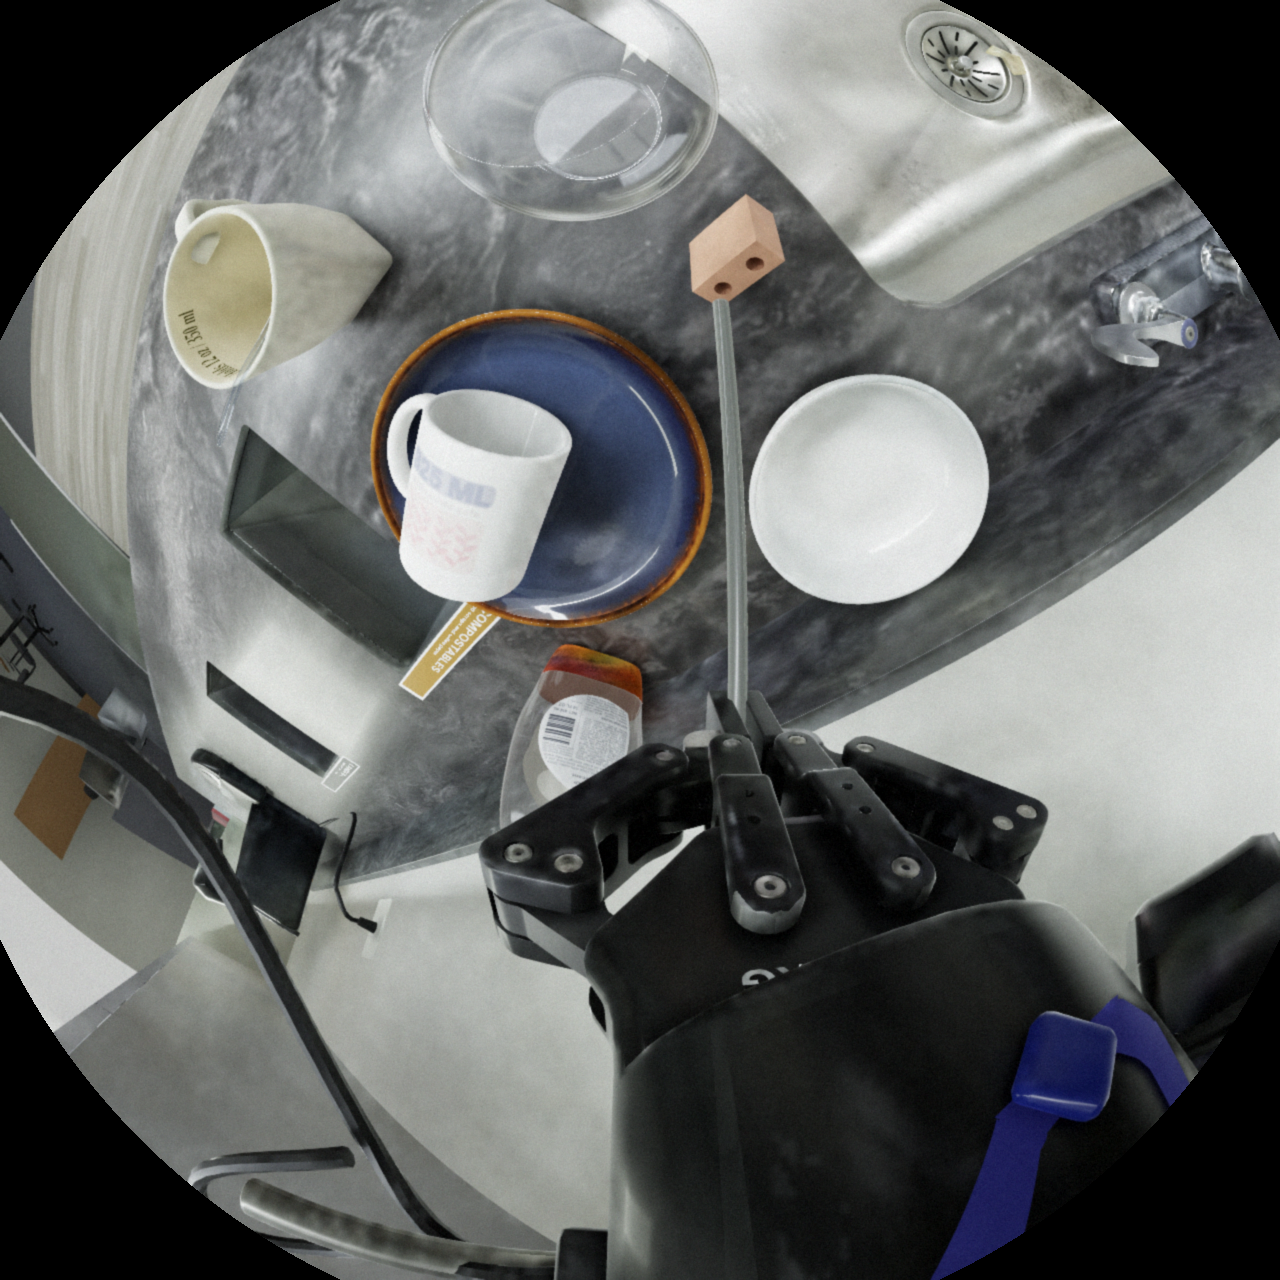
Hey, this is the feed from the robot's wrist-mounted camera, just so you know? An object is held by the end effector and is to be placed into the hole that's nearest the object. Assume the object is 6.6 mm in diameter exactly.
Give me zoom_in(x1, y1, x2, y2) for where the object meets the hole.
zoom_in(670, 260, 770, 360)
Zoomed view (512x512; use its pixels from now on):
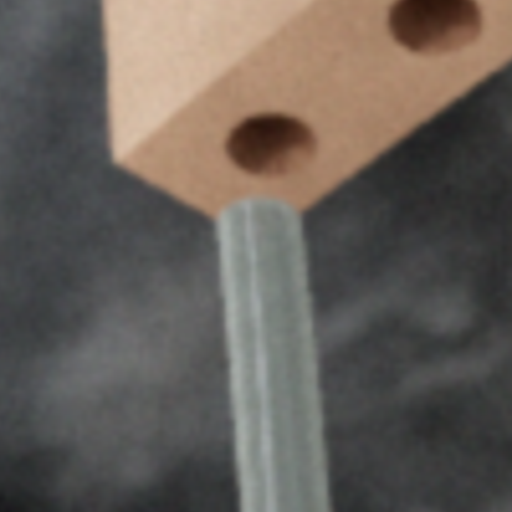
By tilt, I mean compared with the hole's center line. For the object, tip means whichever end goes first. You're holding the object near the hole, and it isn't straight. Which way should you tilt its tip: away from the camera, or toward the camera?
away
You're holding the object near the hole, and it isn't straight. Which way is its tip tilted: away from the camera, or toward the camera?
toward
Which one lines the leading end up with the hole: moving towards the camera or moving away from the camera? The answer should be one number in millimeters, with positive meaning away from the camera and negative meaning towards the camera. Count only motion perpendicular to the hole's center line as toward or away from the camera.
-6
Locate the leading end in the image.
[259, 222]
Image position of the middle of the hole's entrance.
[271, 145]
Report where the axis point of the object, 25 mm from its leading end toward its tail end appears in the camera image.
[281, 458]
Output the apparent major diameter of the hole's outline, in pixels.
92 px
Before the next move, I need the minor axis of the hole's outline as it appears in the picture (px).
63 px
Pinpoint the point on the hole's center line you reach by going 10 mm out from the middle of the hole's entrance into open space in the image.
[280, 225]
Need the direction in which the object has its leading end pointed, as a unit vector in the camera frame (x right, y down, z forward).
[0.00, -1.00, 0.02]
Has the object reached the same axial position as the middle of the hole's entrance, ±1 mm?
No
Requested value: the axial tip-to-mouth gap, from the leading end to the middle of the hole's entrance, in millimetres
3 mm
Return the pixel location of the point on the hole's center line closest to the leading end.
[274, 170]
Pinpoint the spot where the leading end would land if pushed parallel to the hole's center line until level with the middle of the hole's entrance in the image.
[256, 197]
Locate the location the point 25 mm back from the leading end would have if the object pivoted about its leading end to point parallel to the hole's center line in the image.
[278, 438]
